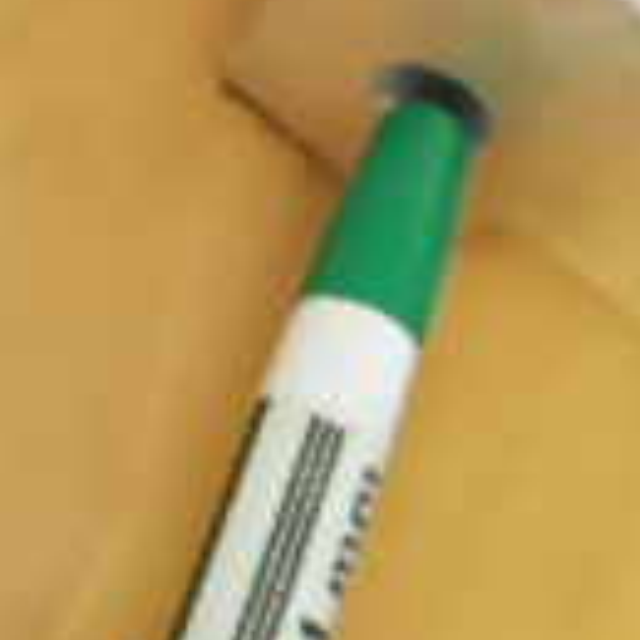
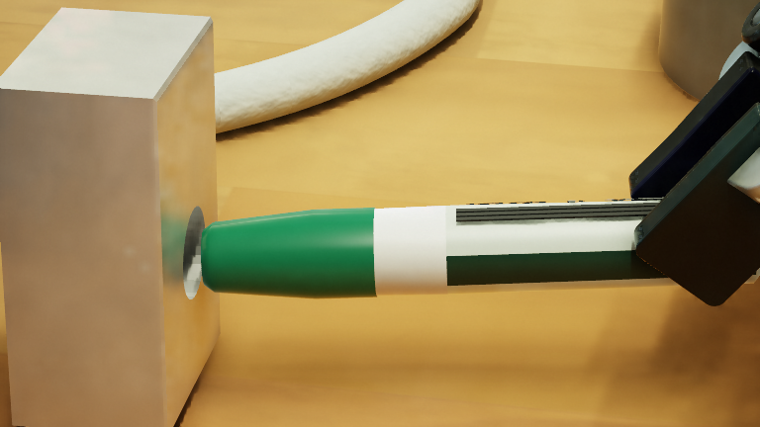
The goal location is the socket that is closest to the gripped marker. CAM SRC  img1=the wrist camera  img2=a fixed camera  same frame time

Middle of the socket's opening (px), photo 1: [431, 110]
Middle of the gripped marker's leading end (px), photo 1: [427, 127]
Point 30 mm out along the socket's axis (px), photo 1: [335, 274]
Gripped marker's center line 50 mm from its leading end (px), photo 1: [308, 441]
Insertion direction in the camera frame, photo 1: [0.45, -0.74, 0.50]
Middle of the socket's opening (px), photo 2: [194, 252]
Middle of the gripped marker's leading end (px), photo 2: [204, 257]
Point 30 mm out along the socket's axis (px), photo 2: [344, 264]
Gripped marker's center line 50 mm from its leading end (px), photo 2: [457, 251]
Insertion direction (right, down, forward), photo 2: [-0.99, -0.07, 0.15]
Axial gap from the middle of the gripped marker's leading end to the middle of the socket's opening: 2 mm
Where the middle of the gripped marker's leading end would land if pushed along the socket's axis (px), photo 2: [195, 256]
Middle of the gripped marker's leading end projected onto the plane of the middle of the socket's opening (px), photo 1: [432, 118]
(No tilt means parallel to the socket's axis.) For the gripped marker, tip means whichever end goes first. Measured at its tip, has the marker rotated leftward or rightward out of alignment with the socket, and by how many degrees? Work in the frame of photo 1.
Leftward, 8°
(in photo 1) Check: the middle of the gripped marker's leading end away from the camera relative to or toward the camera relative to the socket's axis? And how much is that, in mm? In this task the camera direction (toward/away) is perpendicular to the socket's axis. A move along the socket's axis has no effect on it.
Away, 2 mm
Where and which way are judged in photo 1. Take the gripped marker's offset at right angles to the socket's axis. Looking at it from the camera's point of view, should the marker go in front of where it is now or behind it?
front
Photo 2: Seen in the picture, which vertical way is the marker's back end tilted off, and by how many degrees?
Up, 6°
